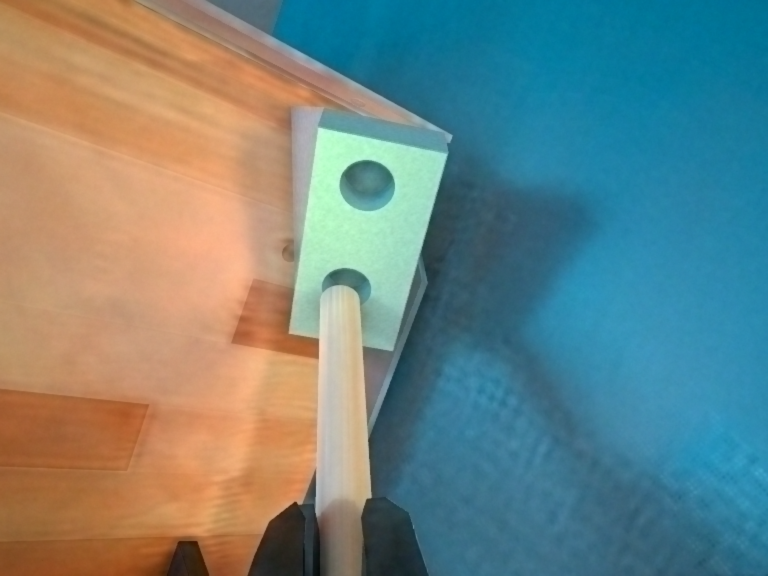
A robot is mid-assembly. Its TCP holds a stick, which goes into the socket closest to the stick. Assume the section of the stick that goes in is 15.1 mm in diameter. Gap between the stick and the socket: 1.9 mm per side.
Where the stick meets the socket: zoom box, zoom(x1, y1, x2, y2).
zoom(180, 190, 400, 410)
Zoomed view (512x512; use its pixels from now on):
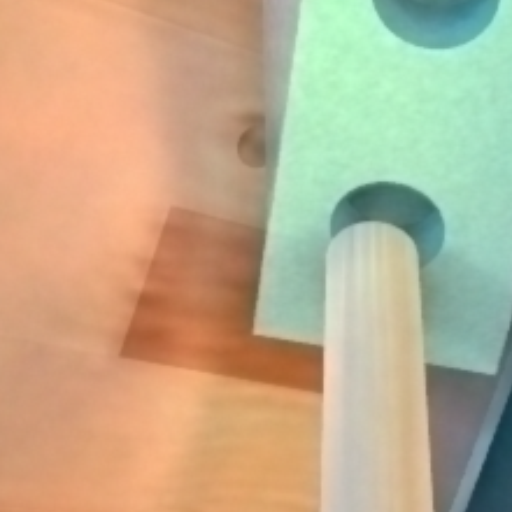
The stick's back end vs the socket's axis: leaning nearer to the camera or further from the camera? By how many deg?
Further, 4°
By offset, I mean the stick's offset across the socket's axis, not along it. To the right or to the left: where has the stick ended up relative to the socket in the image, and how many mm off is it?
To the left, 2 mm
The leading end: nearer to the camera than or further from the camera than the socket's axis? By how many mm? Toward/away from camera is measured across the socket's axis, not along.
Further, 4 mm
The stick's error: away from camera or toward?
Away from the camera.
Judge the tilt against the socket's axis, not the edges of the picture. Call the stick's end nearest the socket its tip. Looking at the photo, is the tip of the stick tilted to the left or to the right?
To the left.
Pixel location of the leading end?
(372, 255)
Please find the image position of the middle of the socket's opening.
(387, 230)
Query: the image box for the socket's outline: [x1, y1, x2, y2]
[329, 181, 444, 276]
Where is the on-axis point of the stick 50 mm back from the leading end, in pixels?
(372, 490)
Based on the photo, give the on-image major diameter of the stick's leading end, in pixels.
91 px
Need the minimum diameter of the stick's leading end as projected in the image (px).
70 px
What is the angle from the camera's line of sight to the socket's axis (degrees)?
35°
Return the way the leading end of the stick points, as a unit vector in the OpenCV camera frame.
[-0.06, -0.62, 0.78]
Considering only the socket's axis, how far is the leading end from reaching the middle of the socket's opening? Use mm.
2 mm
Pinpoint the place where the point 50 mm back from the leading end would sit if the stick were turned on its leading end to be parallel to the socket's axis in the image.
(341, 471)
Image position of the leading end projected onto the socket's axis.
(386, 236)
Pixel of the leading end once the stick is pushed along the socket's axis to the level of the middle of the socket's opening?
(373, 249)
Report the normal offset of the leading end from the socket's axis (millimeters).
5 mm
